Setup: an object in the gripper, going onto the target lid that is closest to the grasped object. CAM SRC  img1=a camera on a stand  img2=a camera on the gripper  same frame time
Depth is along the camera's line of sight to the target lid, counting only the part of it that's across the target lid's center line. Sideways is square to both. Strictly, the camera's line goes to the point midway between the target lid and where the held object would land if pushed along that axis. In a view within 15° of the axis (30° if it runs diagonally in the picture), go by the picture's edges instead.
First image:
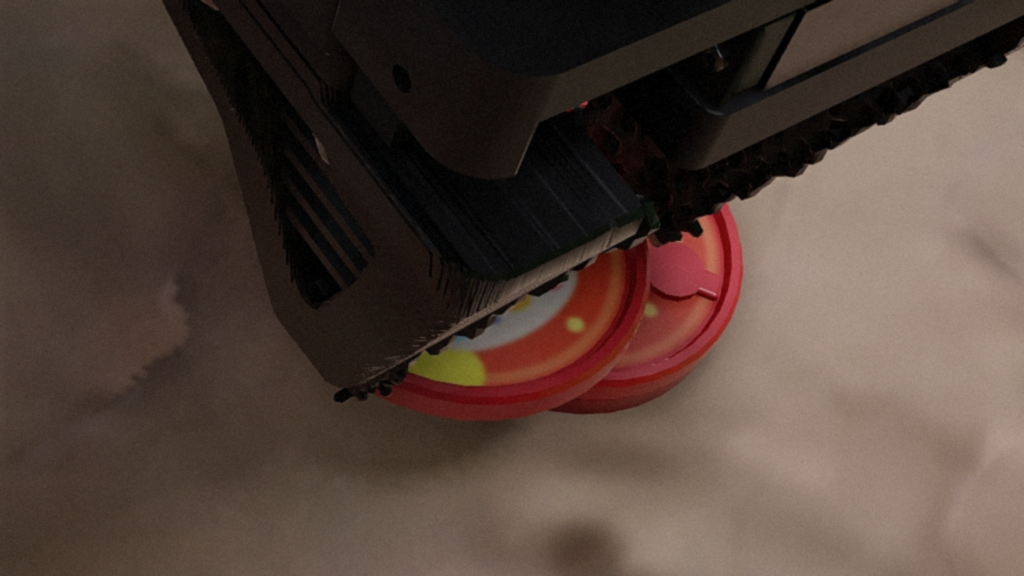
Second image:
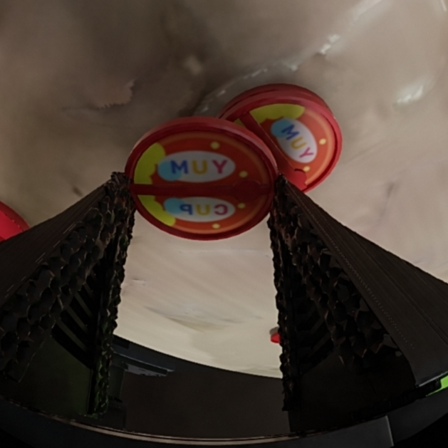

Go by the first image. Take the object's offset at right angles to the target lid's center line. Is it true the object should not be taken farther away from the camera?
No

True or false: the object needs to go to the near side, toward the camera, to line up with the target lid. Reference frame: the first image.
False

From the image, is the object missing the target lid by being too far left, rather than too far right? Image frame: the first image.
Yes

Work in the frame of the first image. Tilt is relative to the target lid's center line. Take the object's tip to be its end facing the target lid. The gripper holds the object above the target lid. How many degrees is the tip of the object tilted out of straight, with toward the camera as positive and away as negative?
+3°

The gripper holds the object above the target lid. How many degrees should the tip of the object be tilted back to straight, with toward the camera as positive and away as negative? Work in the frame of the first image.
-3°

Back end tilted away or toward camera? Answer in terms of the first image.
away

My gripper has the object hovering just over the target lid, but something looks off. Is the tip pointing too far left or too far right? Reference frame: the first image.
Too far right.

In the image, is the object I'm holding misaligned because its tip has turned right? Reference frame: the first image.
Yes

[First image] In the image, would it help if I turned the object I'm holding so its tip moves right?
No
